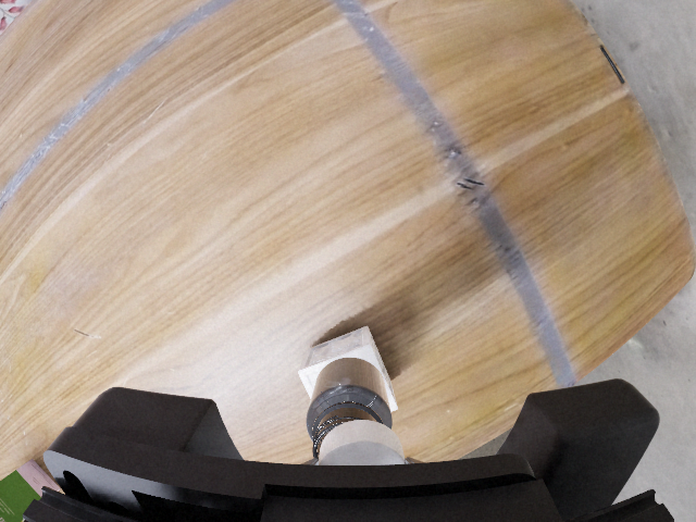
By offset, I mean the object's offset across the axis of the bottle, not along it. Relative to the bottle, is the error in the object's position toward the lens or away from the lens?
Toward the lens
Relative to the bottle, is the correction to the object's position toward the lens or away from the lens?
Away from the lens
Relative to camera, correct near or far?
Far
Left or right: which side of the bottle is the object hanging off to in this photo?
right
